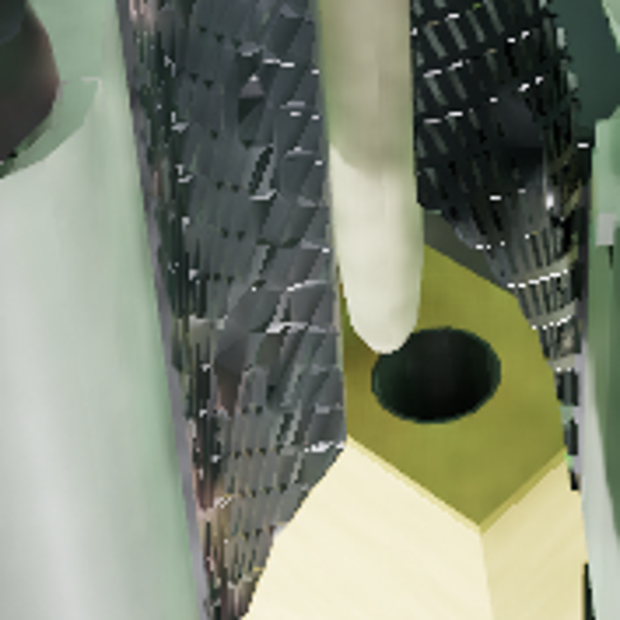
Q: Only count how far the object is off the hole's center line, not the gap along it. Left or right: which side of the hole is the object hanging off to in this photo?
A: left
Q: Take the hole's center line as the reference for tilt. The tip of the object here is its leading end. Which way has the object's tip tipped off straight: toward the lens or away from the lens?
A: Toward the lens, by 2°.
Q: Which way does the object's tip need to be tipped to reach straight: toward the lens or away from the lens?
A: Away from the lens, by 2°.
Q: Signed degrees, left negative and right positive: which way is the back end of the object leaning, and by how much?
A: +5°
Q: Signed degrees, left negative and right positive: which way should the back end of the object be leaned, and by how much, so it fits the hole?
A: -5°
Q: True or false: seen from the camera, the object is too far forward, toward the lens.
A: False
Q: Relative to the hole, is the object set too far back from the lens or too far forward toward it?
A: Too far back from the lens, 2 mm.
